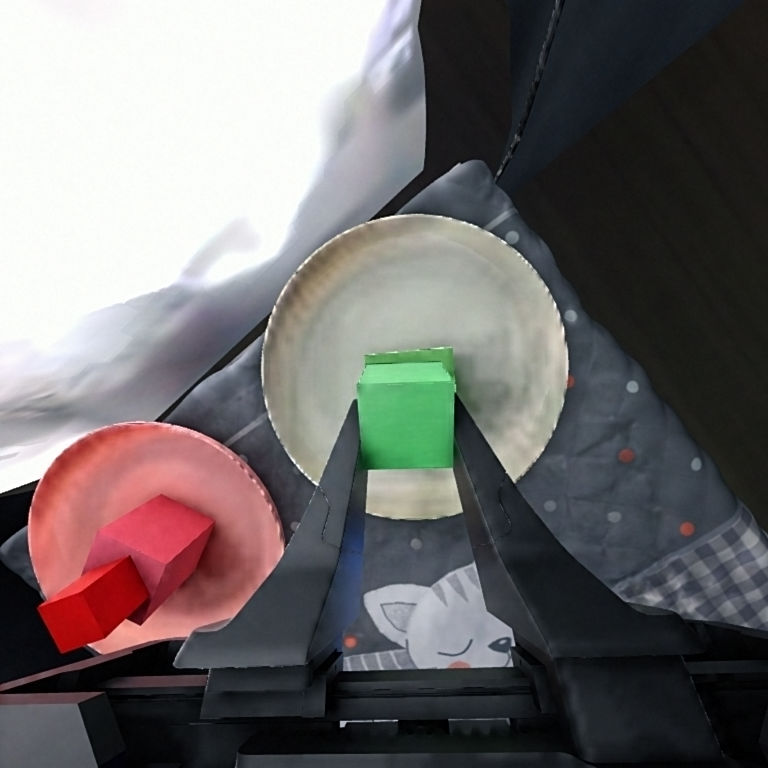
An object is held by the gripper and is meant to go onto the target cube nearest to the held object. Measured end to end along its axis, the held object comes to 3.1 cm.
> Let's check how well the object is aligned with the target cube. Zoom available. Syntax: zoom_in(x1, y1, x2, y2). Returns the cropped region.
zoom_in(290, 270, 480, 460)
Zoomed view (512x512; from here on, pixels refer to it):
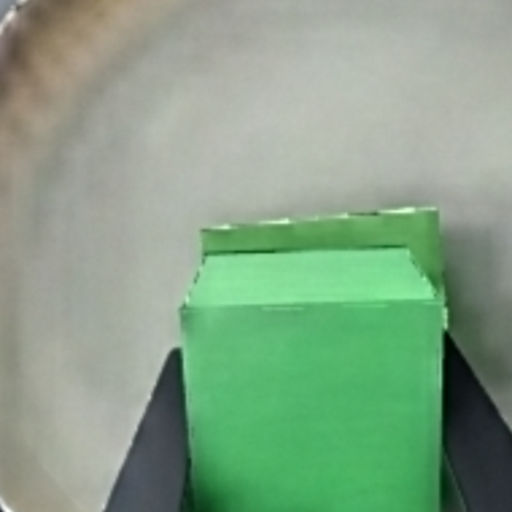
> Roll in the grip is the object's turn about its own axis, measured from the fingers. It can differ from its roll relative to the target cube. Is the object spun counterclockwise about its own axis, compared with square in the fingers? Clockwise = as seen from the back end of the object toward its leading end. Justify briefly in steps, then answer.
Across its leading end, its midline runs from (209, 346) to (406, 340)
Square in the fingers, that would run from (210, 351) to (406, 335)
So it's rolled about 3° clockwise
So: No
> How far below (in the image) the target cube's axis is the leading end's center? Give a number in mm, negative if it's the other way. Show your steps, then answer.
Leading end at (307, 343), target cube at (327, 337)
Gap along the axis ≈ 40.7 mm
Pushed straight on, it lands at (307, 313)
Its miss has a component of 24.4 px toward the top of the picture
Scale that way ≈ 4.76 px/mm
Offset = 24.4 / 4.76 = 5.1 mm
So: -5.1
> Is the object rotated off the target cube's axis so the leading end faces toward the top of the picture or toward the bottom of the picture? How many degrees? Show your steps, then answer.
Leading end at (307, 343)
30 mm back along its center line: (314, 421)
If it were straight, that would be at (307, 381)
The difference has a component of 40.6 px toward the bottom of the picture
At about 8.07 px/mm, that's 40.6 / 8.07 = 5.0 mm
Its back end leans asin(5.0 / 30) = 10° that way, so its leading end points toward the top of the picture
So: 10° up
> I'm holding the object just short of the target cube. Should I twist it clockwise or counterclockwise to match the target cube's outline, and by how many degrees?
Counterclockwise, 3 degrees.
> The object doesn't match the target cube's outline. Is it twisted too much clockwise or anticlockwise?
clockwise
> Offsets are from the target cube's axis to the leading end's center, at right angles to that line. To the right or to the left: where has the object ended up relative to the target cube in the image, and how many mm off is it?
To the left, 4.3 mm
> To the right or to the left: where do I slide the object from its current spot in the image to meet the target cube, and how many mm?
To the right, 4.3 mm
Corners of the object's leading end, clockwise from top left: (203, 251), (406, 243), (405, 430), (215, 435)
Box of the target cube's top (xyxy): [199, 207, 455, 461]
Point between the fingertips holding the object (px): (293, 352)
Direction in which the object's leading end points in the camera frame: [0.03, -0.27, 0.96]
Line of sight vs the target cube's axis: 9°
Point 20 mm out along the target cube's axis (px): (330, 353)
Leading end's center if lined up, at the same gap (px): (334, 375)
